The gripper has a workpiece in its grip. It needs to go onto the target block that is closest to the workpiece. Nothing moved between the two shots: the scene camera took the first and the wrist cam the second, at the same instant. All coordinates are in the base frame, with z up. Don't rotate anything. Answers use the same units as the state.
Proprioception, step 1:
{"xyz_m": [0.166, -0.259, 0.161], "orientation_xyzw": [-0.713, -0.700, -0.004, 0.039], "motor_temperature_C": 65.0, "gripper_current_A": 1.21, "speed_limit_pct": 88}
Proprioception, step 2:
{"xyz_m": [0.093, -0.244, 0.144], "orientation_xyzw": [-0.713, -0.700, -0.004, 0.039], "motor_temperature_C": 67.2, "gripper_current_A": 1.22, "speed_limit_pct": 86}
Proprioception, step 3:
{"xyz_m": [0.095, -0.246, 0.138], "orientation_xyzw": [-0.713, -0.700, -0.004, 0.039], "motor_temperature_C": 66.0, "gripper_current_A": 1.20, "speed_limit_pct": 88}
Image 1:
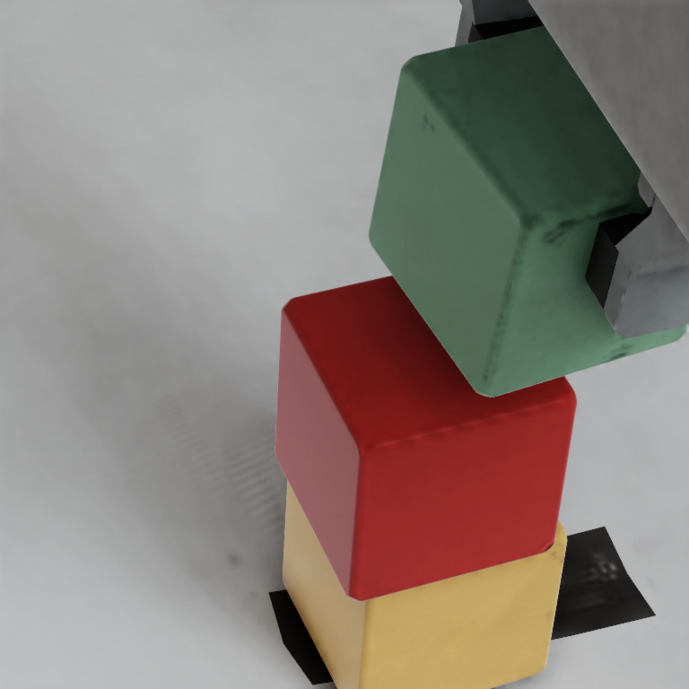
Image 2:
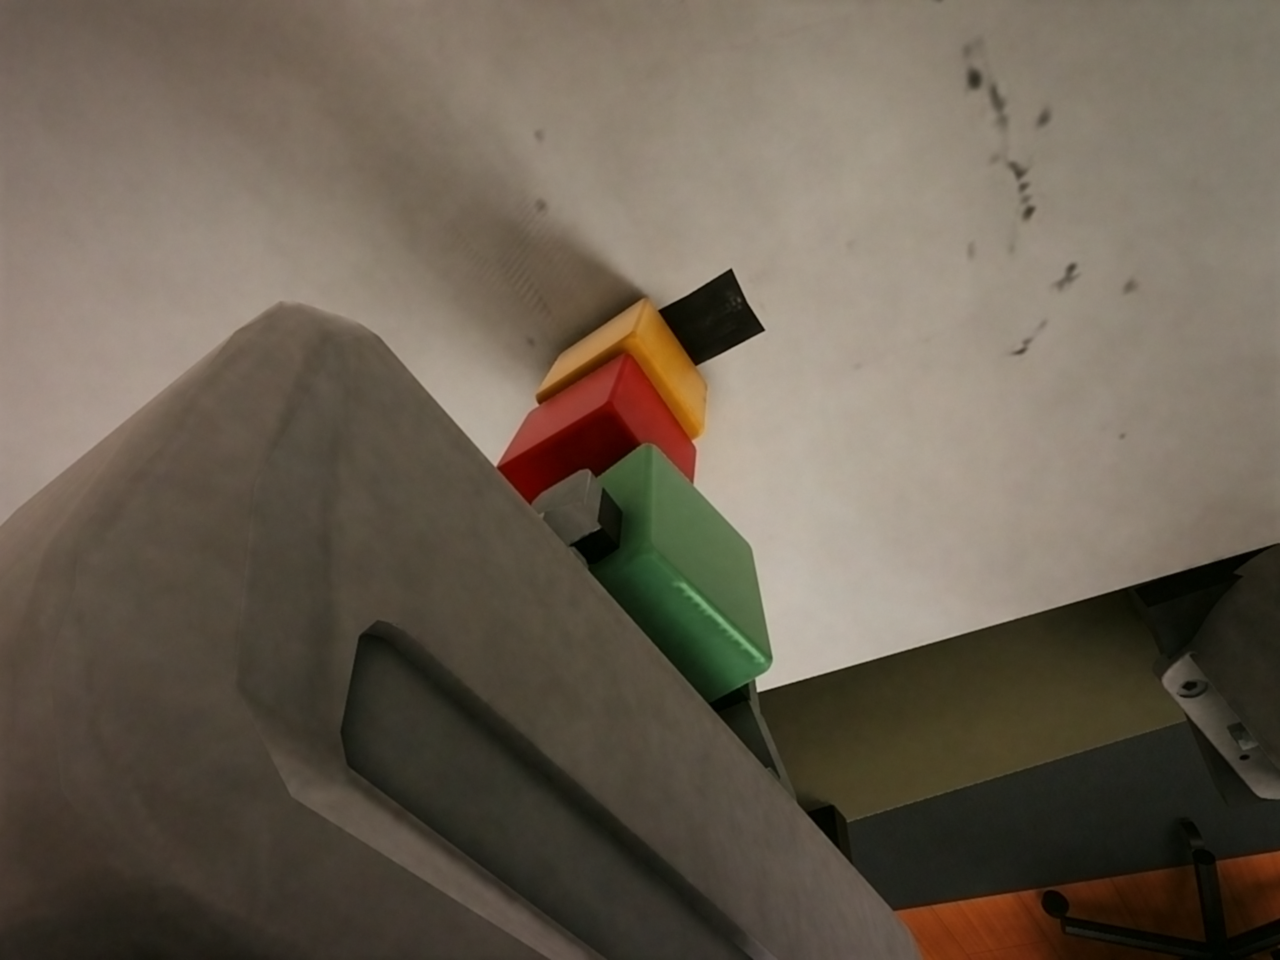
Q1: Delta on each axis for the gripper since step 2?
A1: [0.002, -0.002, -0.006]
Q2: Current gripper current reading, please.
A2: 1.20 A
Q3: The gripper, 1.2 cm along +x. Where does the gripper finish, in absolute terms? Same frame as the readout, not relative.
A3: [0.107, -0.246, 0.138]
